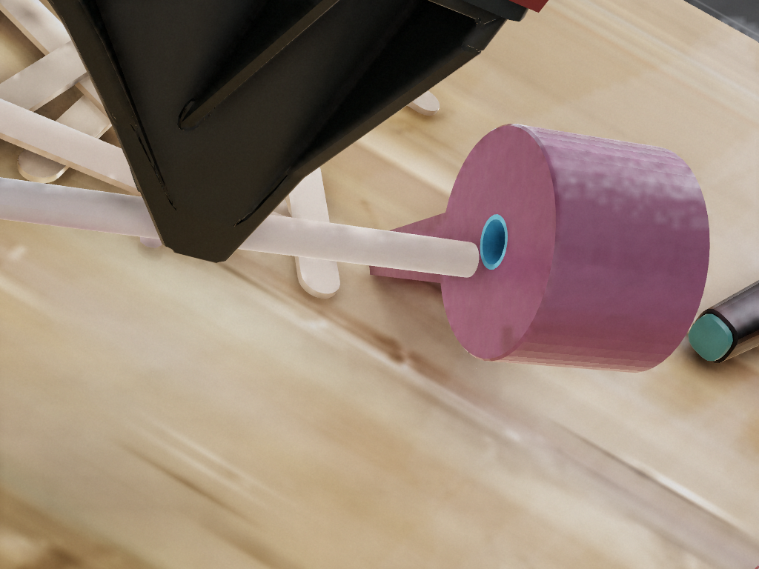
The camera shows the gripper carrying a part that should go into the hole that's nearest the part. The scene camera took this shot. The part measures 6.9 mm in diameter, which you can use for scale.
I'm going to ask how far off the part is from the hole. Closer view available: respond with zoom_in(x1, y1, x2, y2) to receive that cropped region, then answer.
zoom_in(330, 120, 560, 350)
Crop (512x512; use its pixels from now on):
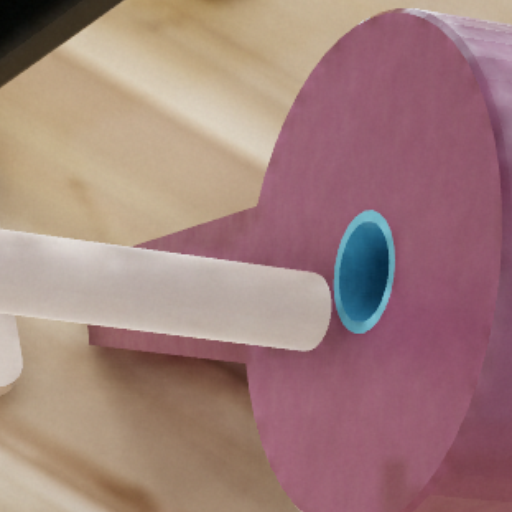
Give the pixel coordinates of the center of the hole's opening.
(363, 271)
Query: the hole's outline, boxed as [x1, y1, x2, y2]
[339, 221, 389, 322]
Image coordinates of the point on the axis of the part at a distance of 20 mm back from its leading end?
(112, 285)
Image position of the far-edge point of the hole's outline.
(339, 269)
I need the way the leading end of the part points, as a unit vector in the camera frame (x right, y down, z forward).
[0.89, 0.11, 0.44]
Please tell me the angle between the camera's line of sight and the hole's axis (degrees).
61°
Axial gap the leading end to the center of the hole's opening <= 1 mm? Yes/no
No
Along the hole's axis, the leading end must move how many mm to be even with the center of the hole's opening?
2.9 mm
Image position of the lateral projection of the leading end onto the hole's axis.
(335, 268)
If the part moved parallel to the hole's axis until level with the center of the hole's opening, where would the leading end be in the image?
(341, 315)
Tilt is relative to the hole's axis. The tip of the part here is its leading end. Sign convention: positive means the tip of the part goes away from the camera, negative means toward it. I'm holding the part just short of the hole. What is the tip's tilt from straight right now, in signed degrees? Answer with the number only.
2
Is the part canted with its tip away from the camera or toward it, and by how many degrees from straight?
Tip away from the camera, 2°
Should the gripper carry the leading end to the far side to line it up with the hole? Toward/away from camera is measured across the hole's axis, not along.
No
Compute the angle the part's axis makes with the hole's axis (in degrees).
2°
